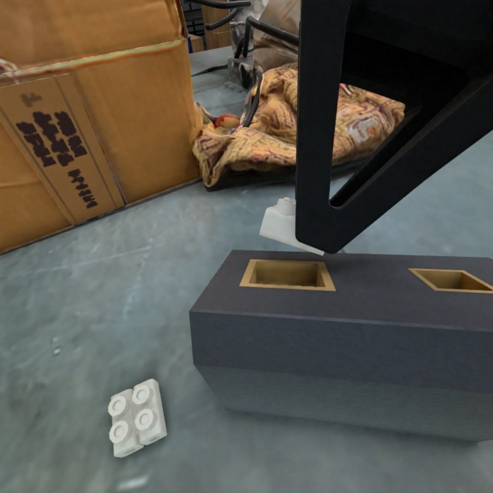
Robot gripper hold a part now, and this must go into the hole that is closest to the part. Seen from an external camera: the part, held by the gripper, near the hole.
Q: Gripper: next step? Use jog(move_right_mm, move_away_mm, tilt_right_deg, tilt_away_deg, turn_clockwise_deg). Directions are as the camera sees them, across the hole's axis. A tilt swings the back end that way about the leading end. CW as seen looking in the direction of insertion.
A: jog(-2.3, -10.1, -15, -1, -10)
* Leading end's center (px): x=293, y=240
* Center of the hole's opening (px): x=286, y=272
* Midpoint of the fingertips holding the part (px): x=311, y=240
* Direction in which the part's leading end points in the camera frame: [-0.24, 0.92, 0.30]
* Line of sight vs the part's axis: 77 degrees
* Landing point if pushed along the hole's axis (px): x=292, y=263
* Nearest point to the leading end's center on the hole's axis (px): x=287, y=247
